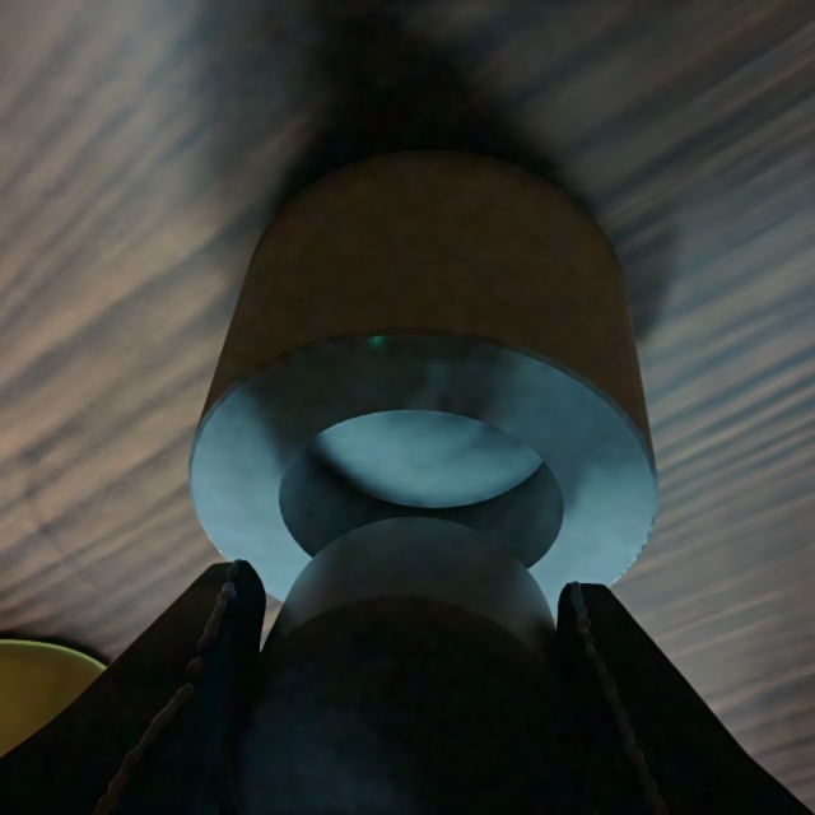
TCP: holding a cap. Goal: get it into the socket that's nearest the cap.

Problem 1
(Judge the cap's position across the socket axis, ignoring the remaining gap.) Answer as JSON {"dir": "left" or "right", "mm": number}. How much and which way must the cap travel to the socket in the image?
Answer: {"dir": "left", "mm": 0.7}
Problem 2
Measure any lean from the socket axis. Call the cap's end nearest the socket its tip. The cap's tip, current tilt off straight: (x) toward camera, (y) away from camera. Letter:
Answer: y
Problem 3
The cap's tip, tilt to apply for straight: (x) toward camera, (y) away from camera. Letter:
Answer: x
